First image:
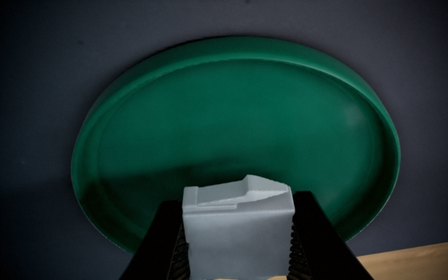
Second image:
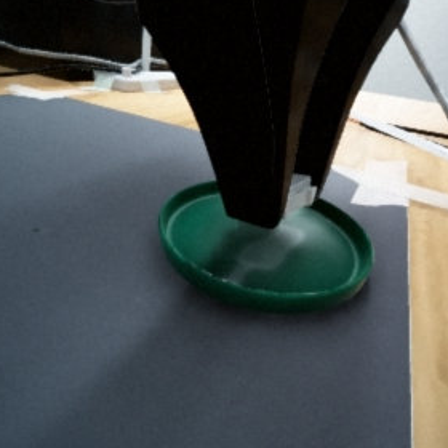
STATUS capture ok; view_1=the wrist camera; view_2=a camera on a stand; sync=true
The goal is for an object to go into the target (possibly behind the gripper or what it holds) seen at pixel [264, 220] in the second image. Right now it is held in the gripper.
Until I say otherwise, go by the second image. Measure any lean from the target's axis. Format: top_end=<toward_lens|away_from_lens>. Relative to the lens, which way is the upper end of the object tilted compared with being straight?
top_end=away_from_lens
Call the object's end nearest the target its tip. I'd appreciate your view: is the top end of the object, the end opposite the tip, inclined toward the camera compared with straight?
No
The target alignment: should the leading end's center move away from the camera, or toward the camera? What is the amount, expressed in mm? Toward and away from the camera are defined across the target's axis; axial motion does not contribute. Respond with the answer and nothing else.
Away, 1 mm
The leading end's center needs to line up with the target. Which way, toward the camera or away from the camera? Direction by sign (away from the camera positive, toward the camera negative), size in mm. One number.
+1
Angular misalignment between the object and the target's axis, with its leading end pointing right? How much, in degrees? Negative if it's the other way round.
+11
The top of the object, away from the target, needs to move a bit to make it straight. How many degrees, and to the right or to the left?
11° to the right
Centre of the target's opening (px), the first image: (236, 191)
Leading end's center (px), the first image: (239, 221)
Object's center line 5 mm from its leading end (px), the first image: (239, 234)
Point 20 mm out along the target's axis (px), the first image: (241, 255)
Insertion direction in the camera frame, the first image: [-0.04, -0.69, 0.73]
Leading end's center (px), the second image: (270, 202)
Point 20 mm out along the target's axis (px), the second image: (273, 176)
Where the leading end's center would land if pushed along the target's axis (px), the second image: (266, 221)
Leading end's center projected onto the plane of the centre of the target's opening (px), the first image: (237, 194)
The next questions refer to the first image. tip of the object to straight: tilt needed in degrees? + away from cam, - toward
-12°
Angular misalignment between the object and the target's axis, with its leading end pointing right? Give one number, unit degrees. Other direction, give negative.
+1
